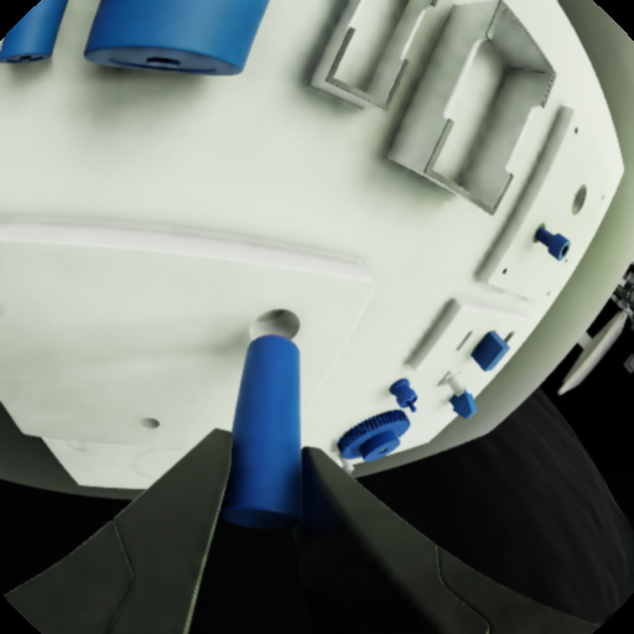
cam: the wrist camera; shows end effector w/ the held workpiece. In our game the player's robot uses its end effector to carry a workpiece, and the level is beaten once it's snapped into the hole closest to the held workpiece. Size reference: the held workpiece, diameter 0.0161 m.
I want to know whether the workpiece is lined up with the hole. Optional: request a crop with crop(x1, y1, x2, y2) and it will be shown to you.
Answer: crop(150, 250, 440, 540)
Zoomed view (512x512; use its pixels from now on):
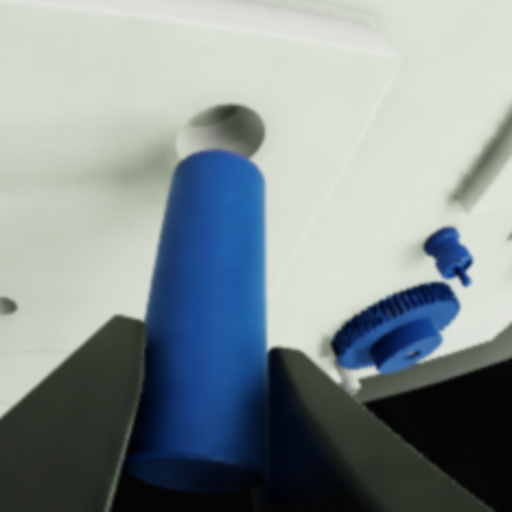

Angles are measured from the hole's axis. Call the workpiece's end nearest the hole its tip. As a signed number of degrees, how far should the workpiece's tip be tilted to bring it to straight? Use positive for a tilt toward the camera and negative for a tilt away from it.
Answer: +10°

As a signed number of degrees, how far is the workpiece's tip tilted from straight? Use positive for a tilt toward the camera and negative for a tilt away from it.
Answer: -10°

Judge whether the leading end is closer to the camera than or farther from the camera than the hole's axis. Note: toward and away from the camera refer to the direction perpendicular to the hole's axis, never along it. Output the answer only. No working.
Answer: Closer

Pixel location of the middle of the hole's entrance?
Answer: [221, 140]

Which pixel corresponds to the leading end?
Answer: [218, 184]

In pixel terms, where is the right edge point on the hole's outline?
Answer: [264, 126]

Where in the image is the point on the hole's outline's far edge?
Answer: [230, 169]

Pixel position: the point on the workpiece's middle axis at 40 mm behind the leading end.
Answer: [199, 407]

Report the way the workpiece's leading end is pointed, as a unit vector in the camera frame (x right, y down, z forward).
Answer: [-0.05, -0.57, 0.82]

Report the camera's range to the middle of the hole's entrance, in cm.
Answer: 9.6 cm

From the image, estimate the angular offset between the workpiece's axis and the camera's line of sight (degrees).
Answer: 42 degrees

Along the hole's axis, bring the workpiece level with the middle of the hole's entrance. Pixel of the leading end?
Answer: [204, 140]

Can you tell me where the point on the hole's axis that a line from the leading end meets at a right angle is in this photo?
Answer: [236, 183]
